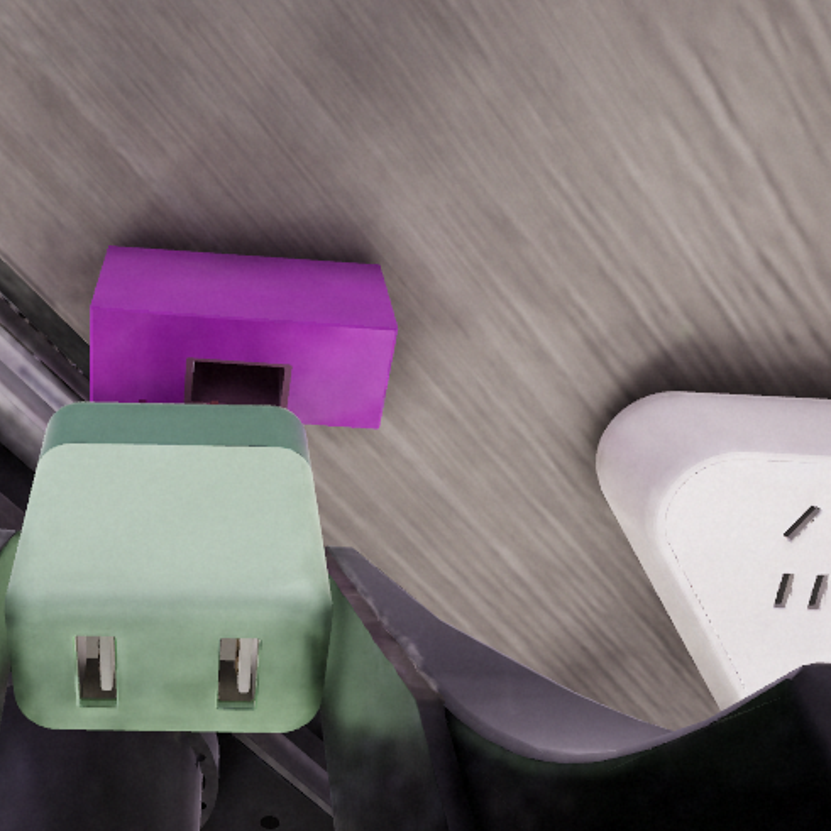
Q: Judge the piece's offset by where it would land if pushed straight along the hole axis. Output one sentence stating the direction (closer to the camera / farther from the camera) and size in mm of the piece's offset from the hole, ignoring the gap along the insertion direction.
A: The piece is 5.3 mm farther from the camera.
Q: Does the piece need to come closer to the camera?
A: Yes.
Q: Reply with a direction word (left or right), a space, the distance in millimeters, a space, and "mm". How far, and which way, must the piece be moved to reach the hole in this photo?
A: right 10.2 mm
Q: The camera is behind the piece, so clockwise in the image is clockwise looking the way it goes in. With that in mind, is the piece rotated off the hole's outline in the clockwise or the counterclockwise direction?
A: It's rotated off in the counterclockwise direction.
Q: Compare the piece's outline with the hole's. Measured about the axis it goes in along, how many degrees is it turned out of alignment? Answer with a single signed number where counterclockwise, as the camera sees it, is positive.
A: +2 degrees
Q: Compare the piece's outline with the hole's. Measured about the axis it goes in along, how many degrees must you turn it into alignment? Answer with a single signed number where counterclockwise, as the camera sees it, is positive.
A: -2 degrees
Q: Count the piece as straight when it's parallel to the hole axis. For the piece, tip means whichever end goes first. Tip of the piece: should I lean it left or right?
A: Right.
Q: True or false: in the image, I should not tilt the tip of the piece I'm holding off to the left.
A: True
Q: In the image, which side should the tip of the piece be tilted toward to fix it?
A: Right
